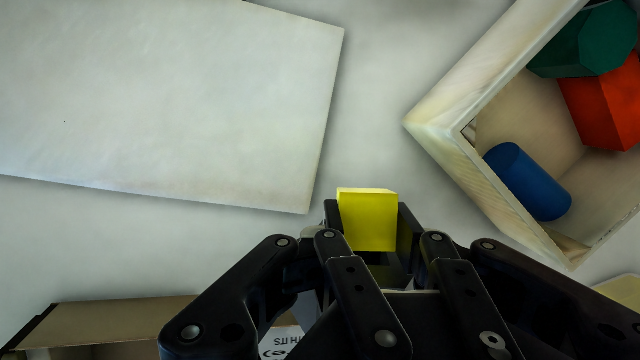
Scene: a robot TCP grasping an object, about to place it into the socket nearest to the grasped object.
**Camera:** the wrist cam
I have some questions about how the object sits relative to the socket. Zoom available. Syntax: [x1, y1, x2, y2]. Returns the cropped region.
[300, 160, 440, 300]
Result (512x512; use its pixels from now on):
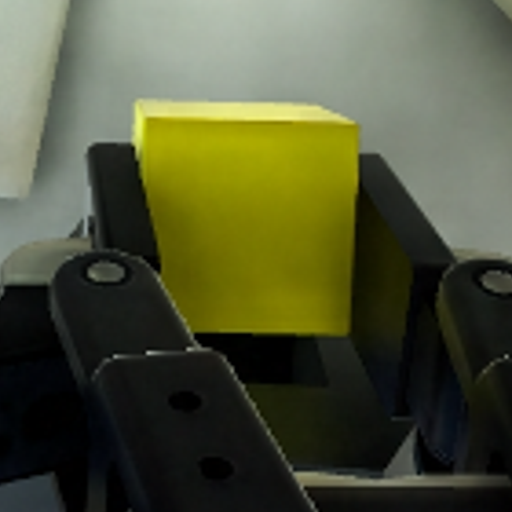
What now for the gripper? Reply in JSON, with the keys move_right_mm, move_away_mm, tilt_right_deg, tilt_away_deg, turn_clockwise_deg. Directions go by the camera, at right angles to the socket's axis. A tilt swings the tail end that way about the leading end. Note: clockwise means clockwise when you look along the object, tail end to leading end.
{"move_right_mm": -3.2, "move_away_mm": 6.1, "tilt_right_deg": 3, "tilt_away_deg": -12, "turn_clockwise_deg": 2}
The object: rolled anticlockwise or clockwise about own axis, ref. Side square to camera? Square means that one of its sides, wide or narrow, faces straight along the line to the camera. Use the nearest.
anticlockwise
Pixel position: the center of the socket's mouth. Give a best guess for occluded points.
(208, 325)
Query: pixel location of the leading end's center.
(230, 306)
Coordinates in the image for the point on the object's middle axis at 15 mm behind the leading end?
(234, 206)
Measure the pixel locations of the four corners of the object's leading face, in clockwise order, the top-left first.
(128, 279), (310, 285), (353, 338), (136, 331)
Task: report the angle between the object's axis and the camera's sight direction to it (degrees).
75.7
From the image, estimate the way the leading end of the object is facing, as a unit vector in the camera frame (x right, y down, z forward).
[-0.03, 1.00, 0.06]
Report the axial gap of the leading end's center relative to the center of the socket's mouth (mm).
6.7
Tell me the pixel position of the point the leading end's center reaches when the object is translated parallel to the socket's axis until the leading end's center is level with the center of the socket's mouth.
(227, 346)
